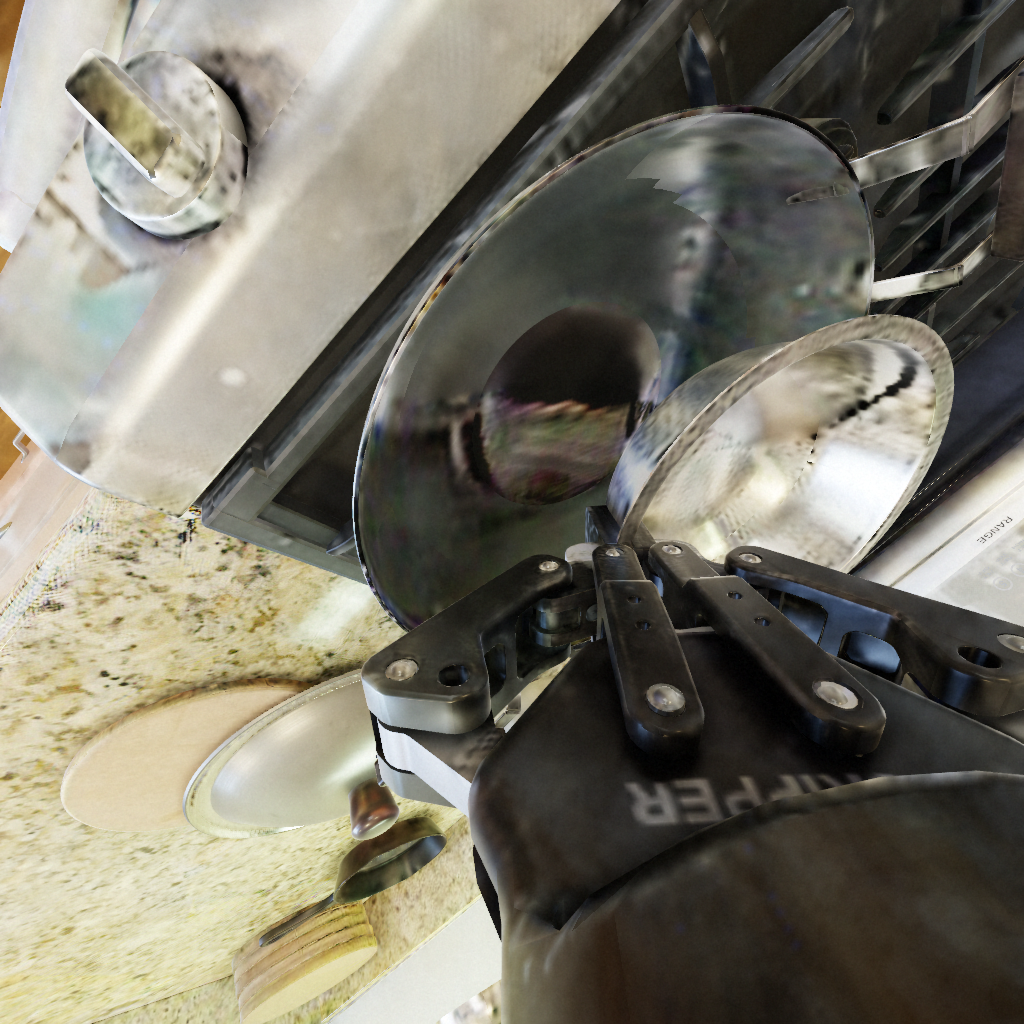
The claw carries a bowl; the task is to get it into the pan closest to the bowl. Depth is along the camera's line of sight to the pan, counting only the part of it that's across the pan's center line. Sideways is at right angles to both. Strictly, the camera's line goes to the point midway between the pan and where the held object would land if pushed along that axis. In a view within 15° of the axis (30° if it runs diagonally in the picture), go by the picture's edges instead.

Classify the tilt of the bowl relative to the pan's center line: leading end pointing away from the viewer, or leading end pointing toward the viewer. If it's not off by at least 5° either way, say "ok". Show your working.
Leading end at (691, 460)
30 mm back along its center line: (741, 496)
If it were straight, that would be at (746, 500)
The difference has a component of 5.0 px toward the viewer
At about 1.11 px/mm, that's 5.0 / 1.11 = 4.5 mm
Its tail end leans asin(4.5 / 30) = 9° that way, so its leading end points away from the viewer
Answer: away
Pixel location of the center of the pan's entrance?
(637, 476)
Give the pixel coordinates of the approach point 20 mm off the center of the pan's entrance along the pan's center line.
(666, 501)
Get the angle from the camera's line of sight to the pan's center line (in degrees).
56
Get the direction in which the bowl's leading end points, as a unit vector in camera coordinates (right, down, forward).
[-0.34, -0.55, 0.77]
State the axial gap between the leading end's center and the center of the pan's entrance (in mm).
18.4
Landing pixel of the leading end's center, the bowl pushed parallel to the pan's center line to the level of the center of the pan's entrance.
(662, 440)
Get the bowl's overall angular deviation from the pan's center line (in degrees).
9
